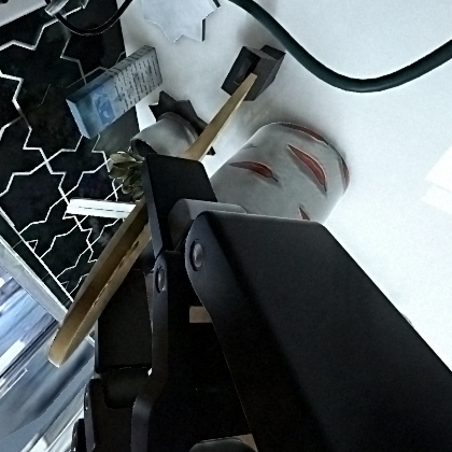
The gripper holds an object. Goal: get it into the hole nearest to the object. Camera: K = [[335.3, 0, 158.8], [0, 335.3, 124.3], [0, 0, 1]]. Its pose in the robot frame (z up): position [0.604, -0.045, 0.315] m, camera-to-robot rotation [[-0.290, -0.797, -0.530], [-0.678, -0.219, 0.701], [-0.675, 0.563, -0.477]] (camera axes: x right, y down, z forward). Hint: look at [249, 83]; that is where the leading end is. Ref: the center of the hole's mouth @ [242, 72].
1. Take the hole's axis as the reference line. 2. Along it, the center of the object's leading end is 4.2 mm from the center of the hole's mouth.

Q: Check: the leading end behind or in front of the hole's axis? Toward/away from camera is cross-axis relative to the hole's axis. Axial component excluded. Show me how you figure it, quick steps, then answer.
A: Leading end at [249, 83], hole at [242, 72]
Gap along the axis ≈ 4.2 mm
Pushed straight in, it lands at [251, 84]
Its miss has a component of 10.0 px toward the viewer
Scale that way ≈ 0.84 px/mm
Offset = 10.0 / 0.84 = 11.9 mm
Answer: in front
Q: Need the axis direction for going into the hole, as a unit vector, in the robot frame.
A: [-0.54, 0.00, -0.84]
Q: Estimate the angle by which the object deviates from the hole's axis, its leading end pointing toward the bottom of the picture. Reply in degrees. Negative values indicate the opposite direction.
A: -14
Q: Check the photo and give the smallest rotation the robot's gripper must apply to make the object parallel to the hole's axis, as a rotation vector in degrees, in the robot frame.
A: [-20, 13, 13]
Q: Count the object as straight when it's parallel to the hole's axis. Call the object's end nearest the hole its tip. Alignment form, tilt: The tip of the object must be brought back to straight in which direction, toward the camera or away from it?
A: The tip must be brought back 24° toward the camera.
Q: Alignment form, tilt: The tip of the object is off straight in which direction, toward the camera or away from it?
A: The tip is off straight by 24° away from the camera.
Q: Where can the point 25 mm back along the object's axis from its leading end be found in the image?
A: [244, 90]
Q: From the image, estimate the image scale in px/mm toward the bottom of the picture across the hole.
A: 1.0
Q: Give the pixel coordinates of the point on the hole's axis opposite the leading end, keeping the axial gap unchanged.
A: [240, 72]
